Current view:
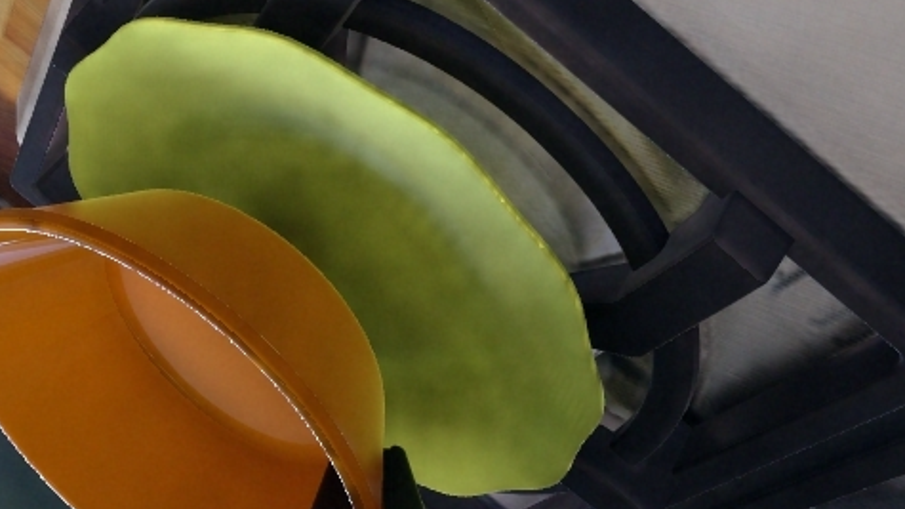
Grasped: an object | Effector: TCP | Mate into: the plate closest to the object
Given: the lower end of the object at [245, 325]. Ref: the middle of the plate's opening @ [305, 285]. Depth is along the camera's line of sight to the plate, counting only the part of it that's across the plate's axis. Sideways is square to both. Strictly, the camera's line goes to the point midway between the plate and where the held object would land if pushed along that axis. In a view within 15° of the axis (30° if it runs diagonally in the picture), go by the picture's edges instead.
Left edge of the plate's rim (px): [107, 127]
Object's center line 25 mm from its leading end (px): [148, 433]
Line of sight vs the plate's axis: 59°
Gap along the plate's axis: 0.0109 m
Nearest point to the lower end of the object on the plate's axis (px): [268, 332]
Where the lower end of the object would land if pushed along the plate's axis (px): [282, 279]
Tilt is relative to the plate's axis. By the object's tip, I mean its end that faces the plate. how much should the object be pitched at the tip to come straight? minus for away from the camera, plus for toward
+3°
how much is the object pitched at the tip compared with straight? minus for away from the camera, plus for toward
-3°
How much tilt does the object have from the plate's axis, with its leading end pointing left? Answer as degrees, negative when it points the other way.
-2
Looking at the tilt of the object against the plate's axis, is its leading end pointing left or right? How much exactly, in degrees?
Right, 2°
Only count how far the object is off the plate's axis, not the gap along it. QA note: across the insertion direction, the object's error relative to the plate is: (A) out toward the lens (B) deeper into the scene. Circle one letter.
B
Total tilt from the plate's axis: 4°
